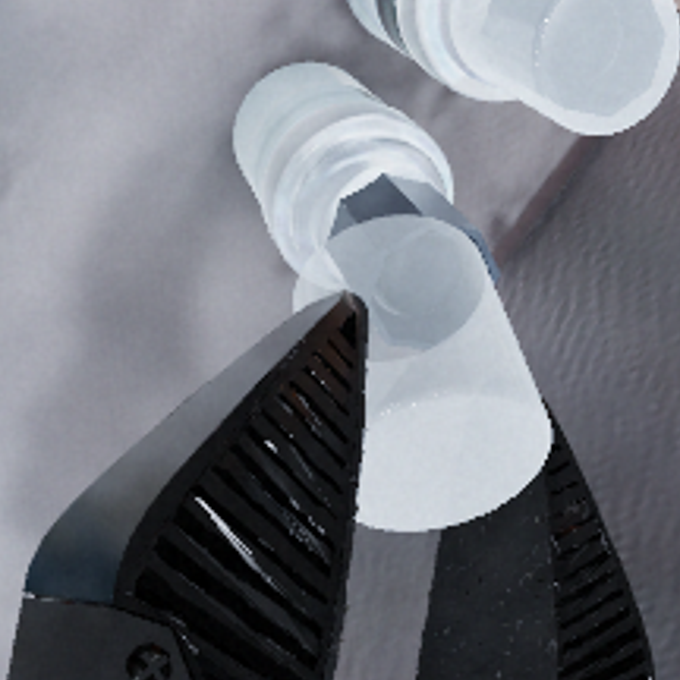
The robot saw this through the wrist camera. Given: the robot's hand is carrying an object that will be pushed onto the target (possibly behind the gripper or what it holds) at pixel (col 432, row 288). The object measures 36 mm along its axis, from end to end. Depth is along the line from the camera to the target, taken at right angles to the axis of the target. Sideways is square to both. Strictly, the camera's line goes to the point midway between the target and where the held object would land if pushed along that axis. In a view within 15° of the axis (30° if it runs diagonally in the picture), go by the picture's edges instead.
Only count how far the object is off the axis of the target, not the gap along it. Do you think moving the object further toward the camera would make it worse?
Yes

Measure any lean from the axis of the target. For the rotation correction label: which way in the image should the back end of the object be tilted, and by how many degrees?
Right, 14°

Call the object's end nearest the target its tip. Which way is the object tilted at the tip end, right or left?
Right

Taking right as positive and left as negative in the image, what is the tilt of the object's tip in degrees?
14°

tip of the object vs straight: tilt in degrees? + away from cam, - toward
-7°

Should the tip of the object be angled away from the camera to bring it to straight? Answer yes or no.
yes

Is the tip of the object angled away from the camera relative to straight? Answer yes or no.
no

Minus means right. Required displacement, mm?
-6.1 mm
